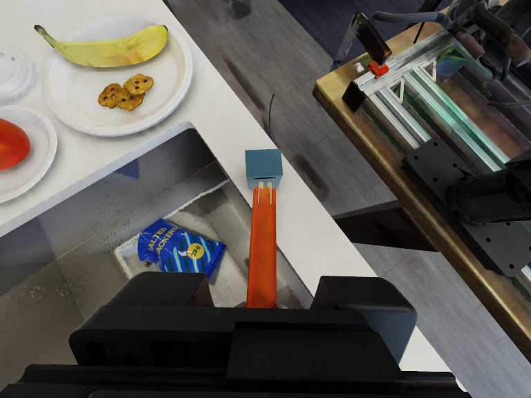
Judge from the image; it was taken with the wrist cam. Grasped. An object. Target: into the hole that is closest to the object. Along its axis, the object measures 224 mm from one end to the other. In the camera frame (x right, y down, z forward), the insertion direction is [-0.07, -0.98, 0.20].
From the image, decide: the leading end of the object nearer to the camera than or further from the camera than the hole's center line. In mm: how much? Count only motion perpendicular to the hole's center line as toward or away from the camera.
Can't tell exactly from this view: somewhere between 10.0 mm nearer and 6.0 mm further. I'd look again from closer, or from another side.
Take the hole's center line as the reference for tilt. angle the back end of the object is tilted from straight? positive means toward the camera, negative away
+17°
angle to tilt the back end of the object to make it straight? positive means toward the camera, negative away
-17°
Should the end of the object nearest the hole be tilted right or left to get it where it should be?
left
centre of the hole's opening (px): [264, 178]
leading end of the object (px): [265, 182]
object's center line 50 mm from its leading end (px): [264, 223]
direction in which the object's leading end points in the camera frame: [0.03, -0.88, 0.47]
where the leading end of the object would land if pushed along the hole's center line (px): [264, 177]
